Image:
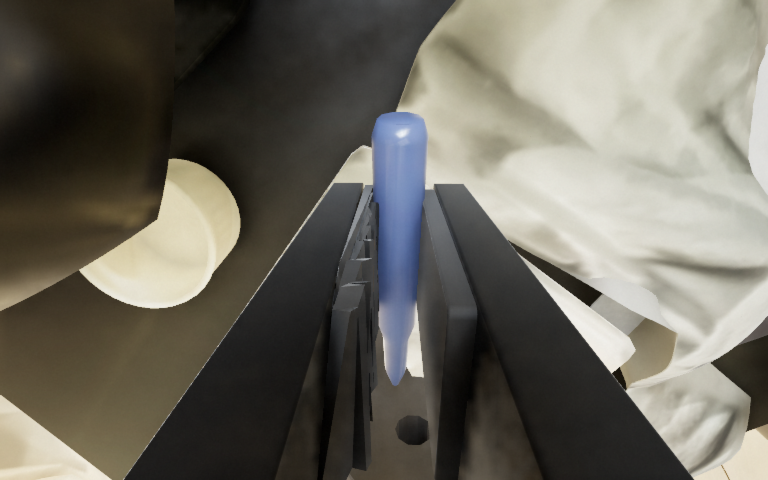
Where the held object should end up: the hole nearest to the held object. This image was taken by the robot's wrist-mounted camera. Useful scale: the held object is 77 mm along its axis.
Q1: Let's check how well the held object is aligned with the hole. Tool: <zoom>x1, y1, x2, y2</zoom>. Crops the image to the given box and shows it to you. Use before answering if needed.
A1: <zoom>250, 220, 510, 480</zoom>
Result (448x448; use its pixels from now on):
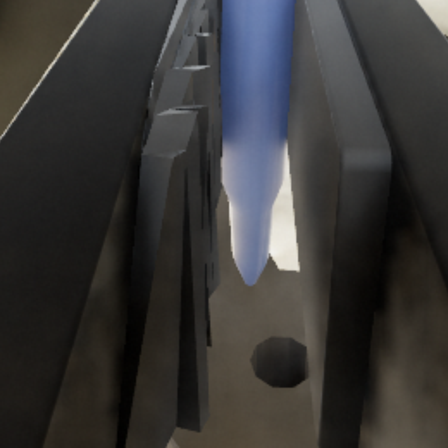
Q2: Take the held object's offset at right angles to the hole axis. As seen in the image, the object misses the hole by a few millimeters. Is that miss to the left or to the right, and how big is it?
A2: To the left, 6 mm
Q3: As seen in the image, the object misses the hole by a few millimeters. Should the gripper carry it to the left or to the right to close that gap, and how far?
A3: To the right, 6 mm
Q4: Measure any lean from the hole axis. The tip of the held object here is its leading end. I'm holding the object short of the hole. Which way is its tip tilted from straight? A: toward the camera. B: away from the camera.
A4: B
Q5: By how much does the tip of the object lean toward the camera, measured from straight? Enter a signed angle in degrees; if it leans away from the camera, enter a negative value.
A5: -15°
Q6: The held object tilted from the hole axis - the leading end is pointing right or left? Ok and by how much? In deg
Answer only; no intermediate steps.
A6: 1° left
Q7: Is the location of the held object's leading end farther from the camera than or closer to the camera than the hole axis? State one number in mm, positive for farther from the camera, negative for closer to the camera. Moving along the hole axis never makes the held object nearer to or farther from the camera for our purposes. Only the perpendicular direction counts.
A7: -3
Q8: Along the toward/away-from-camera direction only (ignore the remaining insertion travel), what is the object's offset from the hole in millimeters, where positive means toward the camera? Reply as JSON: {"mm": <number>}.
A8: {"mm": 3}
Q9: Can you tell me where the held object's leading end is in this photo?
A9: [250, 280]
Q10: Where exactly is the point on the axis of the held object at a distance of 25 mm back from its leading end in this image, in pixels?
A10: [252, 182]
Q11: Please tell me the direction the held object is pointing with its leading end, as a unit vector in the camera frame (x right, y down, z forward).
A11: [0.01, 0.81, 0.59]
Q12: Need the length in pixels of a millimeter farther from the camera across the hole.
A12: 4.5
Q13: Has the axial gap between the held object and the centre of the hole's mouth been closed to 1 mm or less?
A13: no
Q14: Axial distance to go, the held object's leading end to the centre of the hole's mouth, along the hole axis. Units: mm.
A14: 22 mm
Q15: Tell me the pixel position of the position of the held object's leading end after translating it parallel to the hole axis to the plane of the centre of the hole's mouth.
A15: [249, 374]
